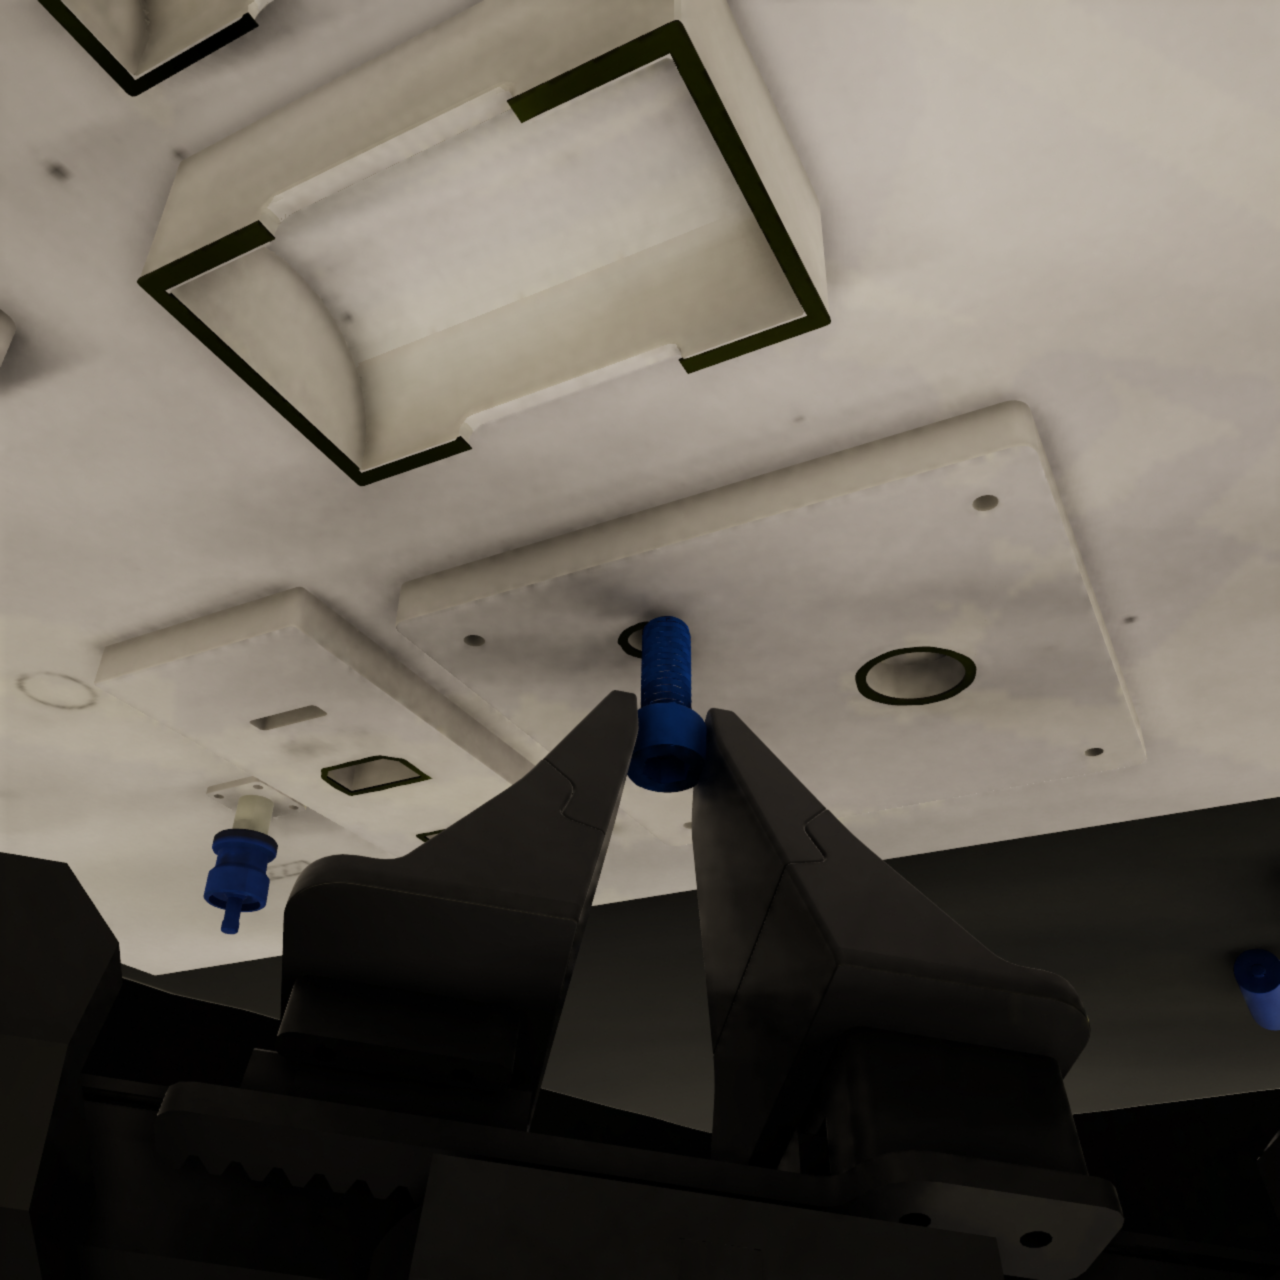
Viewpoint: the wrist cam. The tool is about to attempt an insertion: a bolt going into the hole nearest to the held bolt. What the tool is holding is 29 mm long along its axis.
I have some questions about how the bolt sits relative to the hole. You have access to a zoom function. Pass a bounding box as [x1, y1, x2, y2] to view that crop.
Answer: [490, 520, 820, 850]
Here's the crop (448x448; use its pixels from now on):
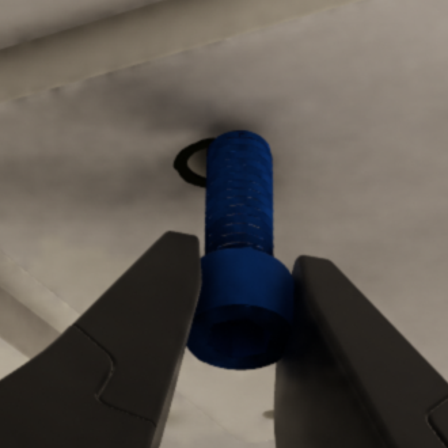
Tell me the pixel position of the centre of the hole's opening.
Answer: (221, 164)
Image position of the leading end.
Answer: (239, 152)
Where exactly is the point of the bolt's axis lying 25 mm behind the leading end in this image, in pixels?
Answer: (239, 312)
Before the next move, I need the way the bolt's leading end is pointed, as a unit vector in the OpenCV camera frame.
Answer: [0.02, -0.73, 0.68]
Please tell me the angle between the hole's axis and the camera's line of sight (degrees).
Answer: 58.1°
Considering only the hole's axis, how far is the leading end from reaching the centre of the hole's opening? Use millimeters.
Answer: 3.5 mm
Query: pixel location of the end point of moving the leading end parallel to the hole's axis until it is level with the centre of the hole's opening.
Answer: (239, 129)
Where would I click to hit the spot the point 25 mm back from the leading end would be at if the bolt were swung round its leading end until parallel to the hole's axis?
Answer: (236, 334)
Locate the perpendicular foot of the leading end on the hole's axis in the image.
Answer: (220, 187)
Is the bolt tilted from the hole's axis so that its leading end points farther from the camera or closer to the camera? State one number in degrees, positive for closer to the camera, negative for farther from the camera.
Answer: -10.8
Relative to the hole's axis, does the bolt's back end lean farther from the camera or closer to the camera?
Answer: closer
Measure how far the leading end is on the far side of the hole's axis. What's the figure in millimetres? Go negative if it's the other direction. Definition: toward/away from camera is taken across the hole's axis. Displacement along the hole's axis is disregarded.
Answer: -8.4
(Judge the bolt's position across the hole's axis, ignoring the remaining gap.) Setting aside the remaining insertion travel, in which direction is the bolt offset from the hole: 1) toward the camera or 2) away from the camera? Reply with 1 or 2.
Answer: 1
